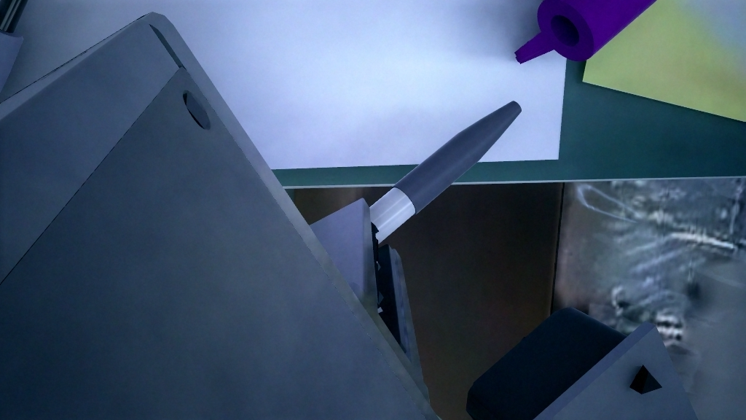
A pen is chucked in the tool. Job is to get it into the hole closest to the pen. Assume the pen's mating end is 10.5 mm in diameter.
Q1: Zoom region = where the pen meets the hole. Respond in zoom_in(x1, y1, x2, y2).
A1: zoom_in(440, 0, 680, 240)
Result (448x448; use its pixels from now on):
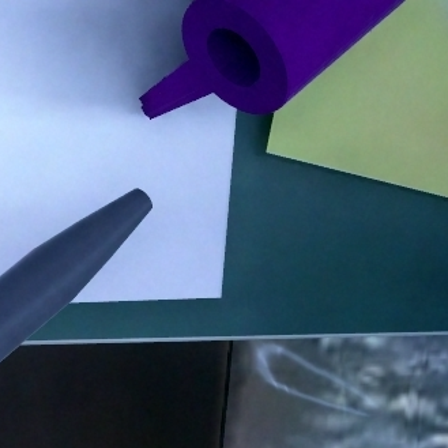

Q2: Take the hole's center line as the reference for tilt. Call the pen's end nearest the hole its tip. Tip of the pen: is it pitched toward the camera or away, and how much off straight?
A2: Away, 4°

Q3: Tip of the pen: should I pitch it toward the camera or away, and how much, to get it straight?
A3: Toward, 4°

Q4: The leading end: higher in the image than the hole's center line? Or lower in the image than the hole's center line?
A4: lower

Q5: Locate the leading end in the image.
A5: (143, 198)

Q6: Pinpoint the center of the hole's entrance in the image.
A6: (233, 57)

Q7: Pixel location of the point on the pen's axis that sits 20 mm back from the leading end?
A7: (60, 267)

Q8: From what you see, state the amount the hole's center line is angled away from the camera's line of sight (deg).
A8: 56

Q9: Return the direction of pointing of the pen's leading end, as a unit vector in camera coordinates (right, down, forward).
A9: [0.74, -0.61, 0.29]

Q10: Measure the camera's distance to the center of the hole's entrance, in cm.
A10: 24.2 cm

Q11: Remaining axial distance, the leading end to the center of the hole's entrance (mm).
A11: 30 mm

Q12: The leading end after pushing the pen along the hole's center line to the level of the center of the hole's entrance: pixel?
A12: (264, 95)
